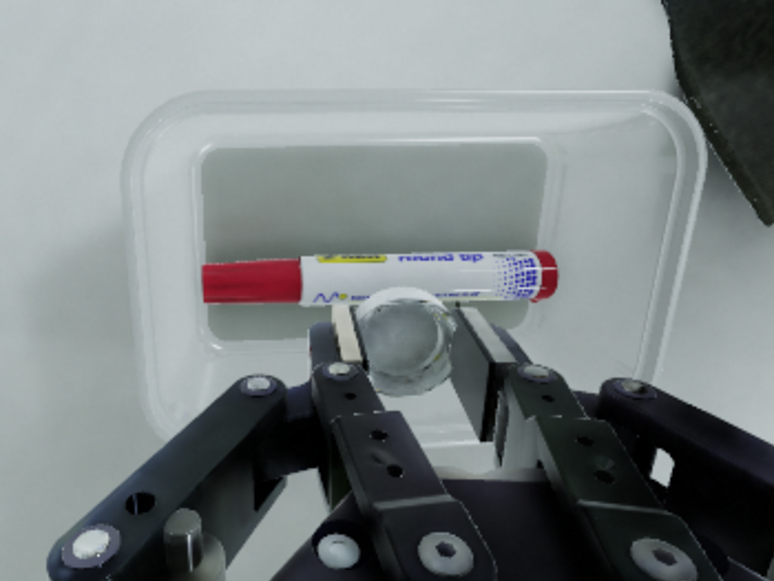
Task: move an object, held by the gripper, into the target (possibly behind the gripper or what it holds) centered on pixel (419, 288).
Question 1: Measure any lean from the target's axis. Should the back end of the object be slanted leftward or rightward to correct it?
It should be slanted rightward.
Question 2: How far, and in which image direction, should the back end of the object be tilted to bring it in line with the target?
7° to the right
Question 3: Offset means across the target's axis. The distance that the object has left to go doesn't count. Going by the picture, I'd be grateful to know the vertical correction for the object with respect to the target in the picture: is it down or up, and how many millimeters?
Up, 13 mm
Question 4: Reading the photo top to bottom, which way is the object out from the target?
Toward the bottom
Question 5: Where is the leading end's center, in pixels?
[399, 334]
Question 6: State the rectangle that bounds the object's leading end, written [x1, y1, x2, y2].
[347, 286, 452, 380]
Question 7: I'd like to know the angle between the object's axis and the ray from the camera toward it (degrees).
28
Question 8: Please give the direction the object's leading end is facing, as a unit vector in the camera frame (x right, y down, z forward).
[0.03, -0.33, 0.94]
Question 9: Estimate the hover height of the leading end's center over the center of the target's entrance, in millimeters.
4
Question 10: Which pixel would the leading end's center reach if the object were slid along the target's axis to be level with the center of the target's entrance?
[395, 329]
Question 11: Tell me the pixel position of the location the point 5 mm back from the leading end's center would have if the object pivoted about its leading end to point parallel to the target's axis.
[404, 341]
